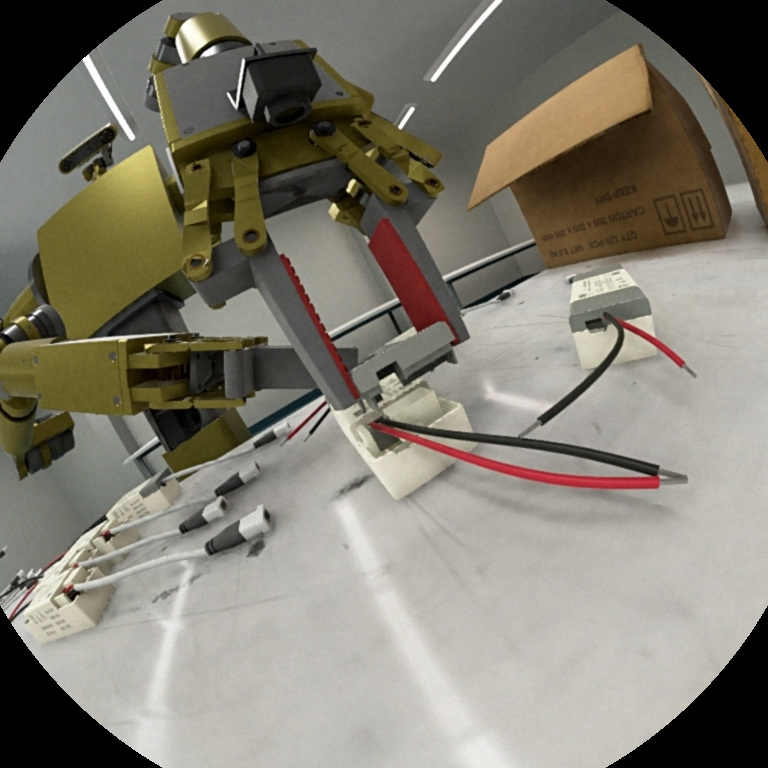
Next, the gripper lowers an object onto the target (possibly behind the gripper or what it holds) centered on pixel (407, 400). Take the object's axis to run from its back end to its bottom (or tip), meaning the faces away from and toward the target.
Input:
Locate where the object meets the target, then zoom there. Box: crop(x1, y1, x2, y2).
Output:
crop(330, 330, 500, 500)
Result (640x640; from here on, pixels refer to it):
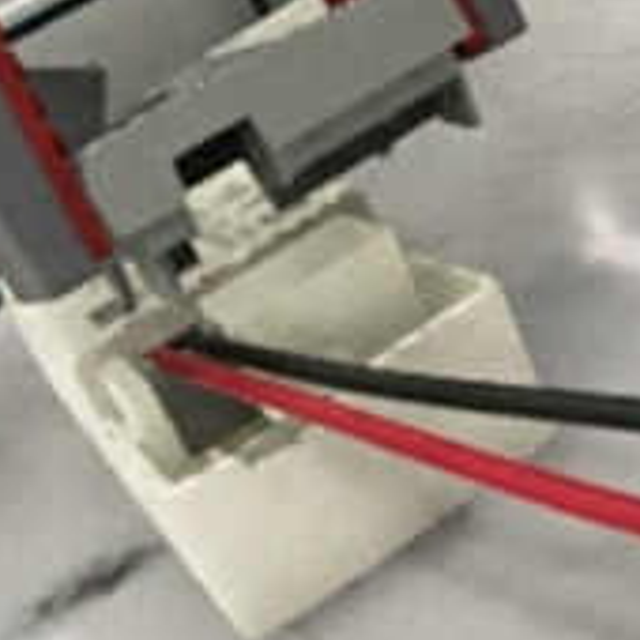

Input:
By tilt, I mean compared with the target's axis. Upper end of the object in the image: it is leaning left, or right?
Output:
left

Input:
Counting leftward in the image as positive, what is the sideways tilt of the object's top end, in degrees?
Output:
3°

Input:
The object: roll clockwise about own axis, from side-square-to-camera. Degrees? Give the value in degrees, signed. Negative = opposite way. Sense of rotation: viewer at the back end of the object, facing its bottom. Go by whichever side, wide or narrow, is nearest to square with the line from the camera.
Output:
-21

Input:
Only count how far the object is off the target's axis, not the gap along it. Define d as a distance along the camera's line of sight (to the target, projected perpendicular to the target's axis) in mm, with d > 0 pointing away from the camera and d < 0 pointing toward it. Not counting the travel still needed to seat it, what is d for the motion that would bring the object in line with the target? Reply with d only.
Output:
9

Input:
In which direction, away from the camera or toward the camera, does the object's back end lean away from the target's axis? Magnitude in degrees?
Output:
Away, 10°

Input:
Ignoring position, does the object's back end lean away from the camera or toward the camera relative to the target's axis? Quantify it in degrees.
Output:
Away, 10°

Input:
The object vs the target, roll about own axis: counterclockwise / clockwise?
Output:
Counterclockwise

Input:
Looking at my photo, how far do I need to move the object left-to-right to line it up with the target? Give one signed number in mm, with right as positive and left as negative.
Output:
-3 mm

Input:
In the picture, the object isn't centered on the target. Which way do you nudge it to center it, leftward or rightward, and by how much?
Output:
Leftward, 3 mm
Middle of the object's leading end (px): [301, 226]
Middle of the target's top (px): [292, 265]
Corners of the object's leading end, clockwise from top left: [126, 317], [388, 155], [486, 128], [184, 320]
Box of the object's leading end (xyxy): [126, 128, 486, 320]
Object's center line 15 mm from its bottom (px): [227, 95]
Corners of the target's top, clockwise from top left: [196, 301], [342, 212], [394, 226], [235, 325]
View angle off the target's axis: 71°
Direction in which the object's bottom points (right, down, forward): [0.49, 0.87, 0.07]
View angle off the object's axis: 82°
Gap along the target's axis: 0.006 m
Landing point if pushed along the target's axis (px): [326, 279]
